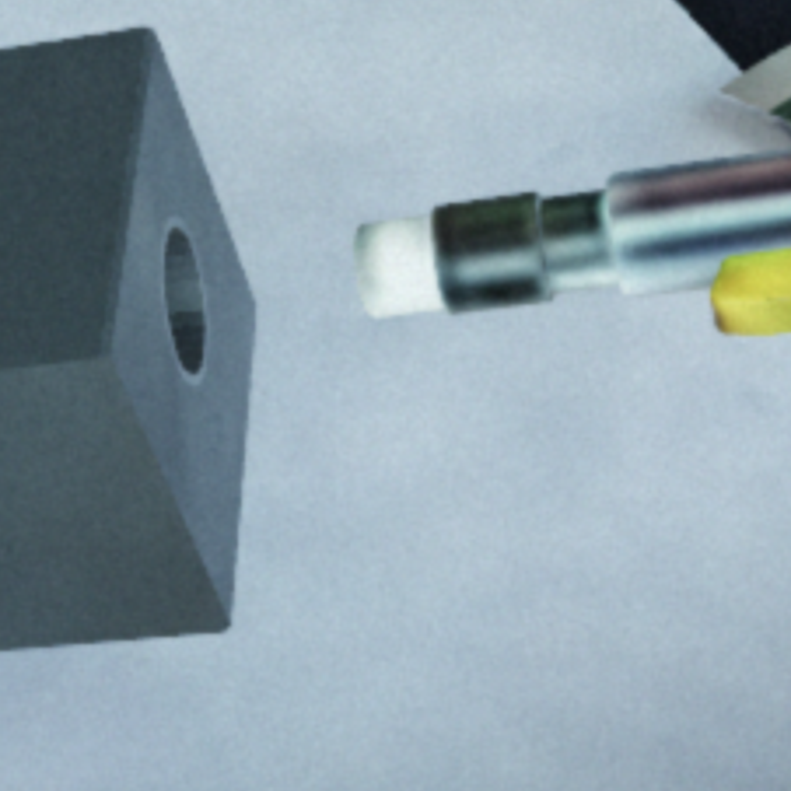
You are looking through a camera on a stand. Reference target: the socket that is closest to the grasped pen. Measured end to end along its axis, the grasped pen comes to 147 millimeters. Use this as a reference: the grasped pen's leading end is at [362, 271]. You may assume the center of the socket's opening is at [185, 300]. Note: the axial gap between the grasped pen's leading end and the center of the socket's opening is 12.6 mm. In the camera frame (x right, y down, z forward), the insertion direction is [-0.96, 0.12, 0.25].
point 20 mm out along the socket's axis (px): [479, 264]
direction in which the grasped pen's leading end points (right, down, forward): [-0.96, 0.13, 0.25]
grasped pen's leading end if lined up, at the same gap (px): [367, 278]
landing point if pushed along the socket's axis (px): [177, 294]
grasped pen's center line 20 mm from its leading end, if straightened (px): [672, 233]
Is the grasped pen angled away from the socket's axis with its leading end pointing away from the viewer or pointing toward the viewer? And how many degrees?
0°
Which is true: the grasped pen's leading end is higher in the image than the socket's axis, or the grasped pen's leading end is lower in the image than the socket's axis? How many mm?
higher, 0.5 mm
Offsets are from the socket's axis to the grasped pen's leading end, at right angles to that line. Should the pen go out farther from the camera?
Yes
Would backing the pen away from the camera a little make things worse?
No
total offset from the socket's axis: 1.9 mm
